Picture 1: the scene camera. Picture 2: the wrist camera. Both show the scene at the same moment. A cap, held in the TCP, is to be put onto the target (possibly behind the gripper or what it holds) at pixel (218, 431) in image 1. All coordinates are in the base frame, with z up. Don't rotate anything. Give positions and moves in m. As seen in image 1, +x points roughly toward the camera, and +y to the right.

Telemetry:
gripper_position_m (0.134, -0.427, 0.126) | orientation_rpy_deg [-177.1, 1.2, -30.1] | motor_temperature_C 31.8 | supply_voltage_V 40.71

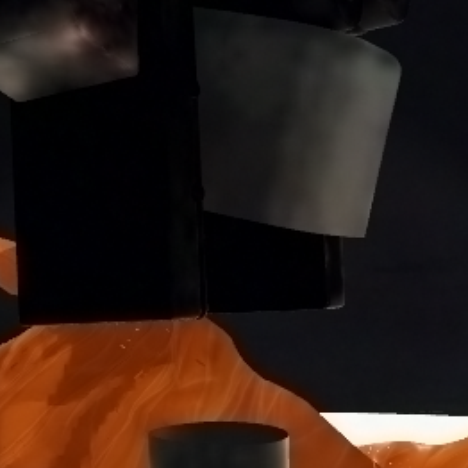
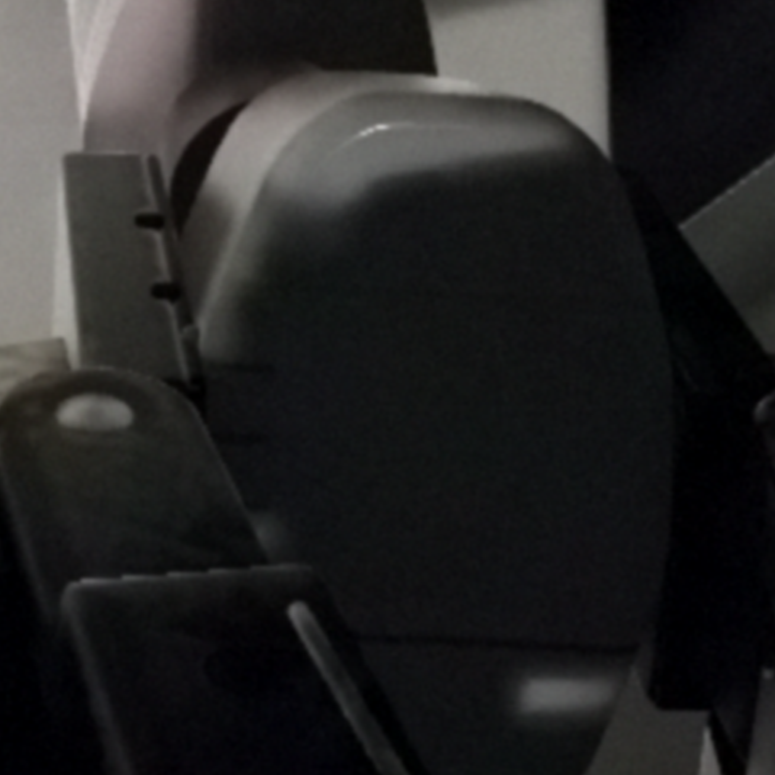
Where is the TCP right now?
(0.134, -0.427, 0.126)
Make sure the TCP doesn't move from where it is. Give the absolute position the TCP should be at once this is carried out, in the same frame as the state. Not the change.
(0.134, -0.427, 0.126)
